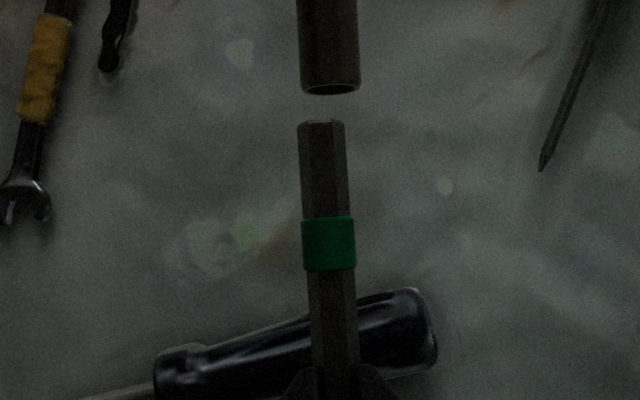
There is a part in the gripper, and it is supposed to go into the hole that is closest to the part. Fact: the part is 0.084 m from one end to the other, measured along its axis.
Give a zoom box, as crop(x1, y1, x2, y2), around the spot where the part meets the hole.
crop(160, 70, 420, 330)
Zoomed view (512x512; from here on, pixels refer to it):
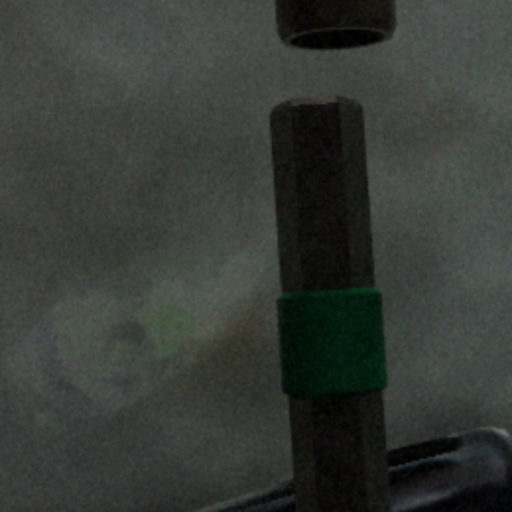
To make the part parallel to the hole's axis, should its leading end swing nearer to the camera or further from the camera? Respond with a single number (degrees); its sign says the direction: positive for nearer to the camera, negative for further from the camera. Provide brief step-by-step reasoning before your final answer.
If it were straight, the part would be seen about 82° from end-on
It's seen about 80° from end-on
Its tail end leans 82 - 80 = 2° nearer to the camera, so its leading end points further from the camera
Answer: +2
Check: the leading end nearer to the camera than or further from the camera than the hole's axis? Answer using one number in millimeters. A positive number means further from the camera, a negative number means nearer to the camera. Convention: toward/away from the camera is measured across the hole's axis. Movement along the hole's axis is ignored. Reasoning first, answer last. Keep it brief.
Leading end at [315, 102], hole at [337, 39]
Gap along the axis ≈ 7.2 mm
Pushed straight in, it lands at [311, 29]
Its miss has a component of 10.8 px nearer to the camera
Scale that way ≈ 2.03 px/mm
Offset = 10.8 / 2.03 = 5.3 mm
Answer: -5.3
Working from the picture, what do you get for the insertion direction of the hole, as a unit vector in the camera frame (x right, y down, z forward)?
[-0.05, -1.00, 0.01]
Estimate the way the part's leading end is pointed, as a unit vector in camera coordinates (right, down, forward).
[-0.07, -1.00, 0.03]
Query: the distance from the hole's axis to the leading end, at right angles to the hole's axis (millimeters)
5.9
